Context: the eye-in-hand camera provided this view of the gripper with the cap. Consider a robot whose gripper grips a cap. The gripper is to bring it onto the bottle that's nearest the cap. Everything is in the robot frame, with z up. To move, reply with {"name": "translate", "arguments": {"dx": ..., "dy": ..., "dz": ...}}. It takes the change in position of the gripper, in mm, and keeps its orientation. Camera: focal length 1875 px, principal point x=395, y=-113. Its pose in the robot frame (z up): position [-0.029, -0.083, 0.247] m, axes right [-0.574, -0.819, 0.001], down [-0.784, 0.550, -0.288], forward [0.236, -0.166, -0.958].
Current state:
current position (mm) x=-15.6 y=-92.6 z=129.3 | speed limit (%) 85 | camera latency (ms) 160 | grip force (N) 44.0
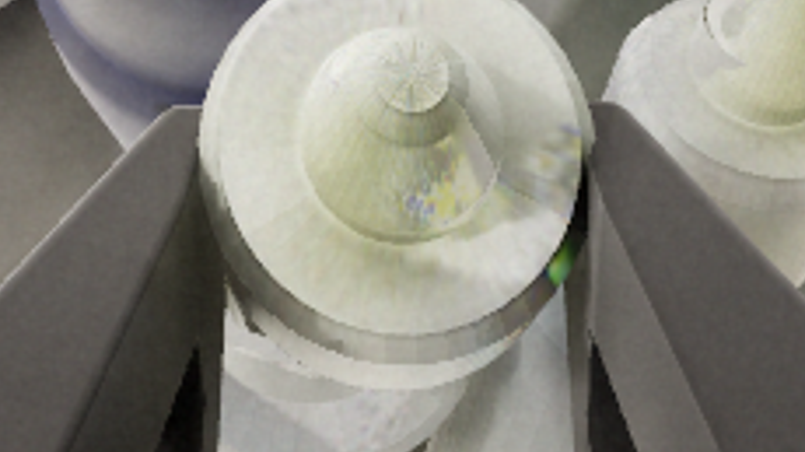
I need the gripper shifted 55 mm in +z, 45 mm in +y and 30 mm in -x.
{"name": "translate", "arguments": {"dx": -30.0, "dy": 45.0, "dz": 55.0}}
